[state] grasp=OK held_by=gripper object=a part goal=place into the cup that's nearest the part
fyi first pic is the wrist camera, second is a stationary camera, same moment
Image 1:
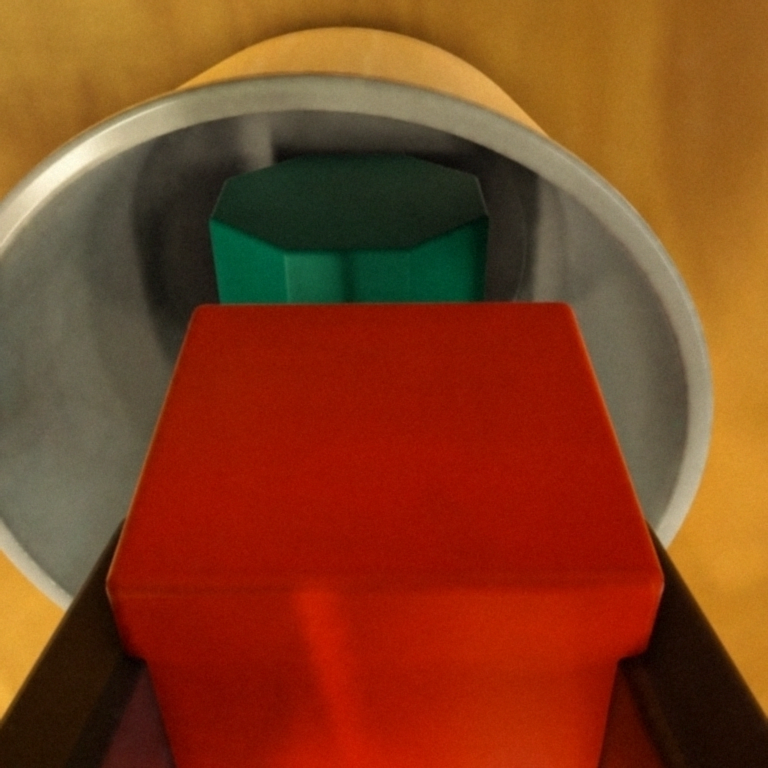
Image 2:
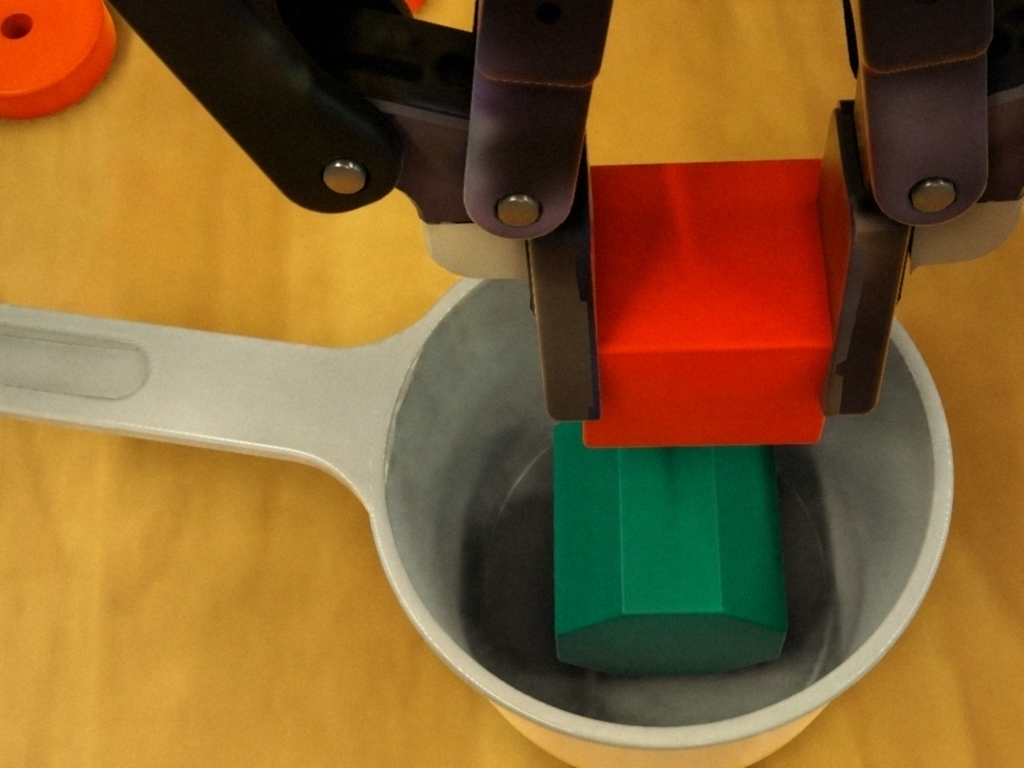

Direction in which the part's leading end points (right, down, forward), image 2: [0.07, 0.43, 0.90]
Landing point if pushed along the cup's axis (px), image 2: [696, 381]
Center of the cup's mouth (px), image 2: [654, 454]
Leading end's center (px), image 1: [383, 423]
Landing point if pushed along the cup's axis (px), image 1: [384, 383]
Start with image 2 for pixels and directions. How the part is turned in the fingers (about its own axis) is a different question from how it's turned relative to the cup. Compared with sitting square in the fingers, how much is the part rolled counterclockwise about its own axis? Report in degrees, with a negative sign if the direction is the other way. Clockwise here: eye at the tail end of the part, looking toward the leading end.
0
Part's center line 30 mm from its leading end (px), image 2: [706, 258]
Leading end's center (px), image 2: [697, 360]
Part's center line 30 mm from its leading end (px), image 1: [385, 684]
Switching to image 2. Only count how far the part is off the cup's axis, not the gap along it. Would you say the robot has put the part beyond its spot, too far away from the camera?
Yes
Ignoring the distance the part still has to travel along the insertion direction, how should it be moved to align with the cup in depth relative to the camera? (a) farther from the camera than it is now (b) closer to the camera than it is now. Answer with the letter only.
b
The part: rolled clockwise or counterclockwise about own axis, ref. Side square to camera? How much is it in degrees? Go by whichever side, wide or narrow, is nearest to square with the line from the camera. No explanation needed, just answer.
Counterclockwise, 7°
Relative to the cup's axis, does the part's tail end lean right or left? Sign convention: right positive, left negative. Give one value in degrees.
+1
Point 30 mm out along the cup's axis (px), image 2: [653, 365]
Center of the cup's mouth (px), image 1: [326, 470]
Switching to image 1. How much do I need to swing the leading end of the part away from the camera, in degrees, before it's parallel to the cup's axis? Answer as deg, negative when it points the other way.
0
